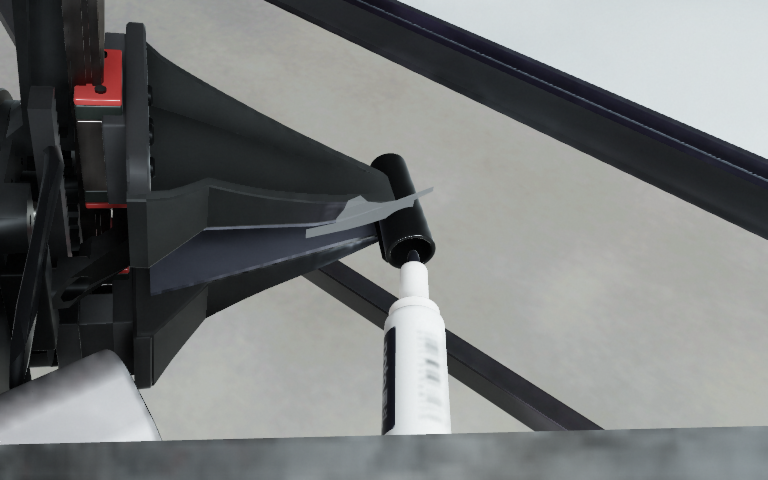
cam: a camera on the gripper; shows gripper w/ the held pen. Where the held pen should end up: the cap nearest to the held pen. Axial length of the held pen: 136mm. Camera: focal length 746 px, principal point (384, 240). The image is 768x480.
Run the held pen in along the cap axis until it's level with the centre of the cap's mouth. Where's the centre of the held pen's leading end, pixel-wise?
(410, 242)

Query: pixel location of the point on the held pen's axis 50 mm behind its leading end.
(415, 404)

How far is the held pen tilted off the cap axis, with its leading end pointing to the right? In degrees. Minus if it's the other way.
10

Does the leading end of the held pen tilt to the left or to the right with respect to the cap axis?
Right

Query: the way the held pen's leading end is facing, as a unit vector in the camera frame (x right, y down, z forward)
[0.02, -0.67, 0.74]

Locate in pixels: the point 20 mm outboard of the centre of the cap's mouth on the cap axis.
(426, 309)

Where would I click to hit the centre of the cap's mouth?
(411, 253)

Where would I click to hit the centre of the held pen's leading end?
(413, 251)

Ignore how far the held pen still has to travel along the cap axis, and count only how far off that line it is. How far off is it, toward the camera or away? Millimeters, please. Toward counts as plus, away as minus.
+4 mm

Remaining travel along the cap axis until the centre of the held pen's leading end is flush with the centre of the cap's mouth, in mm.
3 mm

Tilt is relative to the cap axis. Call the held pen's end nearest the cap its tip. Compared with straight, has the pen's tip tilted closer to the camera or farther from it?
Farther from the camera.

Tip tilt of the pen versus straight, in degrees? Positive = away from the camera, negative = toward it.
+8°

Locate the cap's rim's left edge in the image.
(390, 258)
